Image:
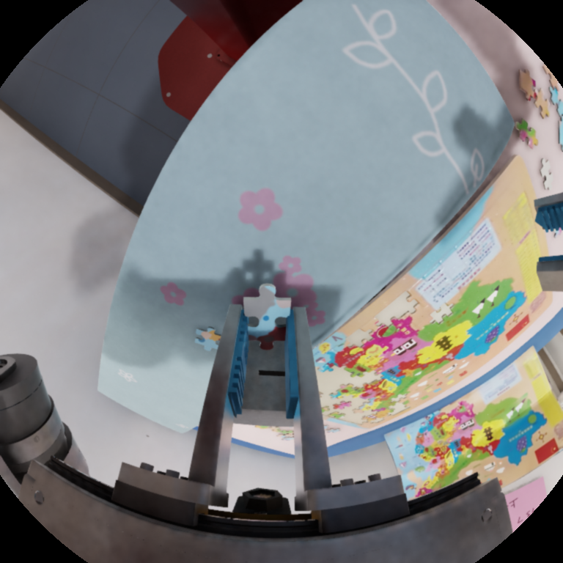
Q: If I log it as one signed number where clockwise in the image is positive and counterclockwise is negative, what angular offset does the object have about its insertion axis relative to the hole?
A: -3°

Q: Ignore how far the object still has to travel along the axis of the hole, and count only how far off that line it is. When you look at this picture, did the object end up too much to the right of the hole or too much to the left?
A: left

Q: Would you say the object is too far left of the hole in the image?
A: Yes

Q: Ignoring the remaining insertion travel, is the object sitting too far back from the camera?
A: Yes.
